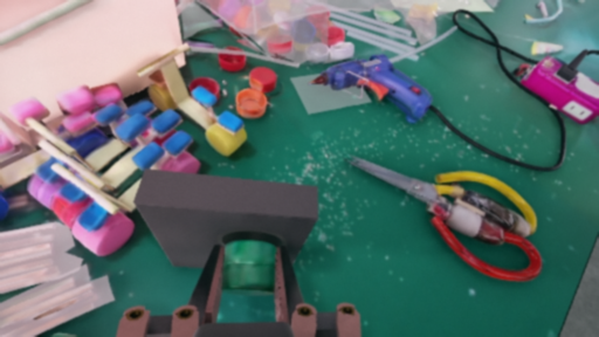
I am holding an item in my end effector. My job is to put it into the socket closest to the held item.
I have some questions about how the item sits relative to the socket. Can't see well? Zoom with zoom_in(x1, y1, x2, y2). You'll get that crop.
zoom_in(180, 200, 310, 330)
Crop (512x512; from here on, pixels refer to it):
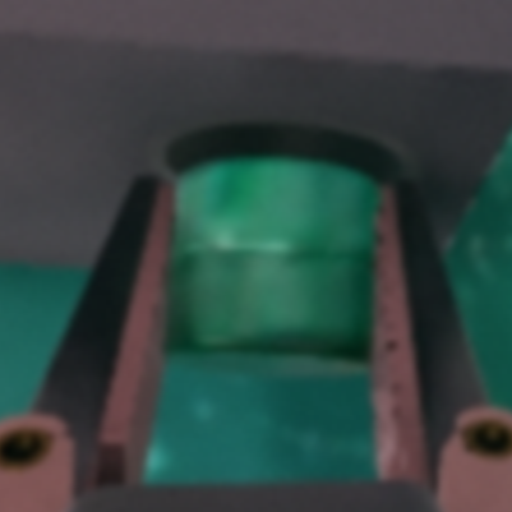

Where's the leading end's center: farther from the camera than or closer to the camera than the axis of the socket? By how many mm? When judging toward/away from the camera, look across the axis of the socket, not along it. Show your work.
Leading end at (281, 182), socket at (285, 166)
Gap along the axis ≈ 2.6 mm
Pushed straight in, it lands at (283, 166)
Its miss has a component of 0.0 px closer to the camera
Scale that way ≈ 2.18 px/mm
Offset = 0.0 / 2.18 = 0.0 mm
Answer: 0.0 mm

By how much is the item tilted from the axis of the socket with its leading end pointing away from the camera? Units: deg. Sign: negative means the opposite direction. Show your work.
If it were straight, the item would be seen about 71° from end-on
It's seen about 76° from end-on
Its rear end leans 76 - 71 = 5° farther from the camera, so its leading end points closer to the camera
Answer: -5

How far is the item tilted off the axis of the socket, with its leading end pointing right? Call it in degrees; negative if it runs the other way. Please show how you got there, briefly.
Leading end at (281, 182)
20 mm back along its center line: (267, 318)
If it were straight, that would be at (267, 316)
The difference has a component of 0.6 px right
At about 6.87 px/mm, that's 0.6 / 6.87 = 0.1 mm
Its rear end leans asin(0.1 / 20) = 0° that way
Answer: 0
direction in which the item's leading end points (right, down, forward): [0.02, -0.87, 0.49]
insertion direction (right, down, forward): [0.02, -0.83, 0.55]
